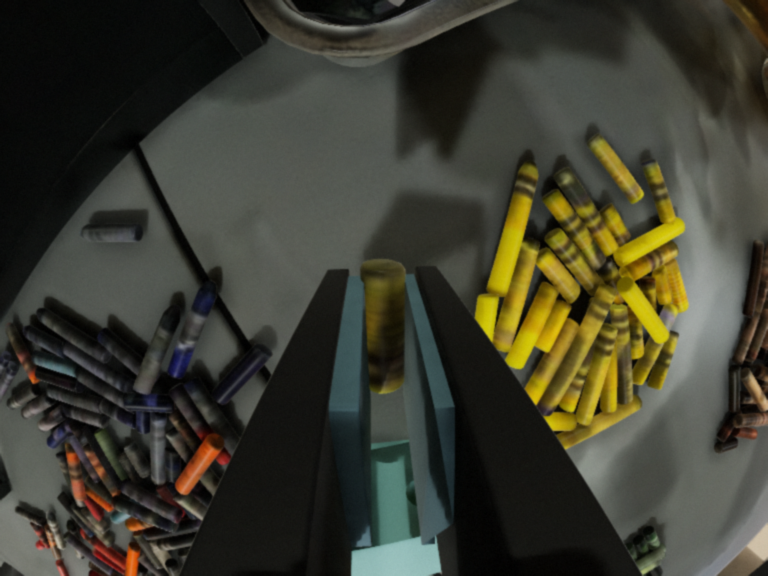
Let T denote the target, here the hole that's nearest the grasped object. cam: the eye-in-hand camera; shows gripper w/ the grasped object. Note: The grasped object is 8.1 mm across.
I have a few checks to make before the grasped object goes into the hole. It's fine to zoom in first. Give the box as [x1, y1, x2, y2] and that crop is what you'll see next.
[280, 230, 610, 560]
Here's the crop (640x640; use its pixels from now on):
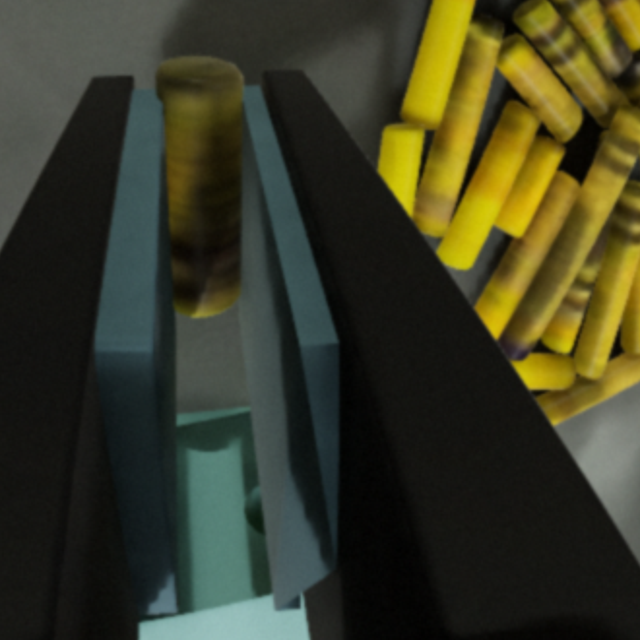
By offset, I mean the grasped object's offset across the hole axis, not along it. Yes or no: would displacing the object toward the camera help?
Yes
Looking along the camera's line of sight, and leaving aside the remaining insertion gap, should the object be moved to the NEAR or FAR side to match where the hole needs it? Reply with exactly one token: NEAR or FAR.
NEAR
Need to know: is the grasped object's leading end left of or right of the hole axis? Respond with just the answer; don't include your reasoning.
Left
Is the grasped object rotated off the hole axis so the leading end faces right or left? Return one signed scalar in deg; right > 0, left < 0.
-2
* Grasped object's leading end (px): (204, 302)
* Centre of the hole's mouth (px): (281, 508)
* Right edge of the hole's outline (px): (320, 506)
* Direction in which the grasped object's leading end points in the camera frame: [0.01, 0.92, 0.38]
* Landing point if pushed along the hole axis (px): (214, 466)
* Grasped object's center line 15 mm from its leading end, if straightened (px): (197, 184)
